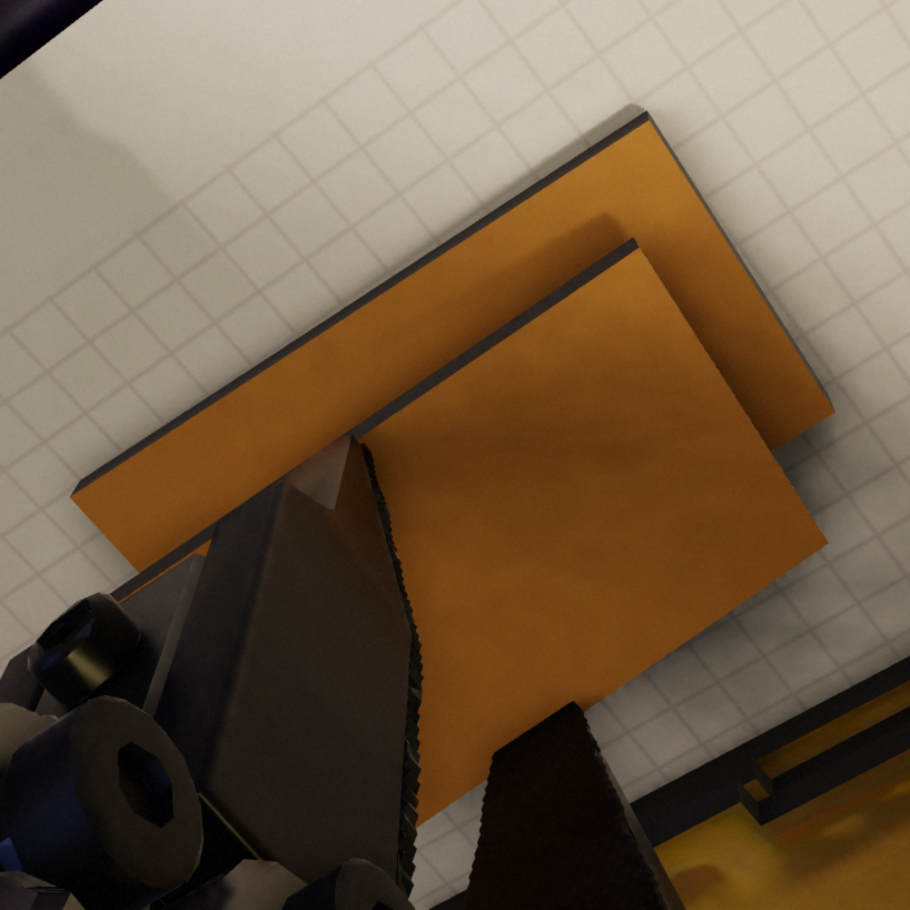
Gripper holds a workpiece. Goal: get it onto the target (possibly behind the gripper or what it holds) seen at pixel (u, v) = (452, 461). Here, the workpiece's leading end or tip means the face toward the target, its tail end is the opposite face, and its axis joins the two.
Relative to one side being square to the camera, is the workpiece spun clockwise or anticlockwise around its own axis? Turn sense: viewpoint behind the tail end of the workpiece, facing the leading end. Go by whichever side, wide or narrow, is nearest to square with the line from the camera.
Anticlockwise
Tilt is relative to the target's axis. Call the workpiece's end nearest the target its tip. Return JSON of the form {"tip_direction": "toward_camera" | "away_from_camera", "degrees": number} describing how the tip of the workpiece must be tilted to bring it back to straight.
{"tip_direction": "toward_camera", "degrees": 6}
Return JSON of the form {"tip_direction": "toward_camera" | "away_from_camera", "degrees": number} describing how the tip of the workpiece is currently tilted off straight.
{"tip_direction": "away_from_camera", "degrees": 6}
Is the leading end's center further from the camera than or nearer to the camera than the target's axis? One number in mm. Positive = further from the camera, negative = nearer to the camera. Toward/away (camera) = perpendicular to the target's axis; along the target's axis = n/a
8.8
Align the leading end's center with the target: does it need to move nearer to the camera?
Yes
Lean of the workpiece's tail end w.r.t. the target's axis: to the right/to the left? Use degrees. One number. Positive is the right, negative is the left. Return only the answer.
6
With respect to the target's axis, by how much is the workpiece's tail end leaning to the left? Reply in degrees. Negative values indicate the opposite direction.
-6
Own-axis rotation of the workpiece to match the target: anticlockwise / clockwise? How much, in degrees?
Anticlockwise, 1 degree
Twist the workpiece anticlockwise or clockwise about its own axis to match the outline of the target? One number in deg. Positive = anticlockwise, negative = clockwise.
1
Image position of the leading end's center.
(432, 596)
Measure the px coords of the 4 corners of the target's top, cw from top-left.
(66, 496), (646, 118), (858, 423), (288, 747)
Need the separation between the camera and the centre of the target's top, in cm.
12.9 cm
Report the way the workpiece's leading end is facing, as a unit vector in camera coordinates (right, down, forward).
[-0.06, -0.25, 0.97]
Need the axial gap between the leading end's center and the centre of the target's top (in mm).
7.5 mm
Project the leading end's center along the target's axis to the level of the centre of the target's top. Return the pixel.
(439, 547)
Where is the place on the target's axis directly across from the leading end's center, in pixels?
(445, 506)
